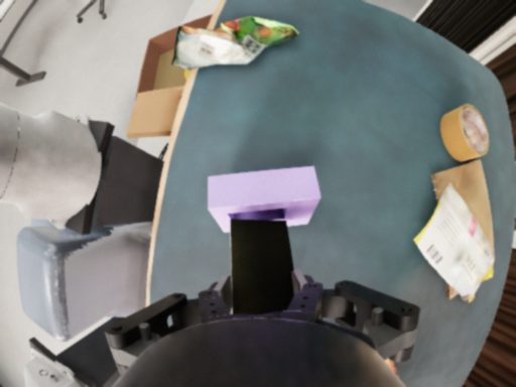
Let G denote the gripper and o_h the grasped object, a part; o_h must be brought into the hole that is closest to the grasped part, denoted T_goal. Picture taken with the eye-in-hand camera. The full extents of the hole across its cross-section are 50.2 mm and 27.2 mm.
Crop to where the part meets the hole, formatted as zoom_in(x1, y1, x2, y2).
zoom_in(180, 170, 330, 320)
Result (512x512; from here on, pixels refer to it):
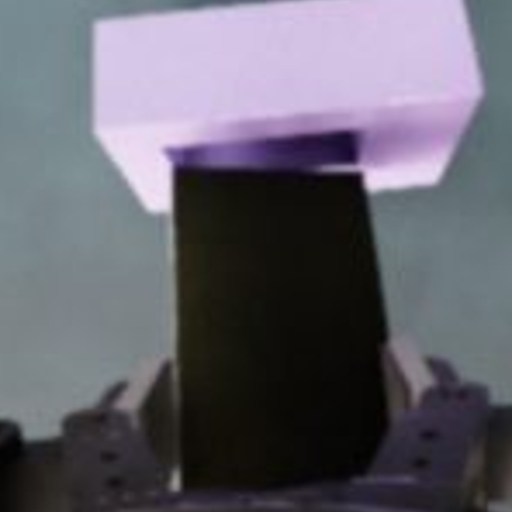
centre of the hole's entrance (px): (266, 156)
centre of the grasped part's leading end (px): (261, 192)
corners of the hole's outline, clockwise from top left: (162, 147), (365, 127), (358, 164), (179, 181)
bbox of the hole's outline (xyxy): [162, 127, 365, 181]
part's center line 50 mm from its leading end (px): (274, 382)
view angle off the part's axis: 62°
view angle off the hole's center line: 70°
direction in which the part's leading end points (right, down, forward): [-0.07, -0.80, 0.59]
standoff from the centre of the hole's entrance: 9.9 mm
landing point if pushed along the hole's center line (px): (257, 156)
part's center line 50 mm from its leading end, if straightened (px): (279, 387)
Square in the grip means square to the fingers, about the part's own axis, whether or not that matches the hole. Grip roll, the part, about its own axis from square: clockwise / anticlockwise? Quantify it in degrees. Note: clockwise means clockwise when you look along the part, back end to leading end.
clockwise, 14°
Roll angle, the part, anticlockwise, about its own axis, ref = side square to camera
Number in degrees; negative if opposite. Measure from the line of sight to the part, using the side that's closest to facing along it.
-12
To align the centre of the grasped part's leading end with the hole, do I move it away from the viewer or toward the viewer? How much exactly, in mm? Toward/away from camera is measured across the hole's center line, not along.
Unclear from this view: somewhere between 8.0 mm toward and 3.0 mm away. A closer look or another angle would help.
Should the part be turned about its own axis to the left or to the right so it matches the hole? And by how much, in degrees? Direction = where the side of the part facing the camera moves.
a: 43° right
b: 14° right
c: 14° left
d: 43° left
c
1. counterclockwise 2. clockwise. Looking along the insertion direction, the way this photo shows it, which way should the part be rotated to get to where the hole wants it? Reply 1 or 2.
1
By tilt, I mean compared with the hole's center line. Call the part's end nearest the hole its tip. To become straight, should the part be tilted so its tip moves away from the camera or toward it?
It should be tilted so its tip moves toward the camera.
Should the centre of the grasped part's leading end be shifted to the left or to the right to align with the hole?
right
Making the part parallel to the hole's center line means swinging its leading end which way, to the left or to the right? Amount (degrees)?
left, 1°
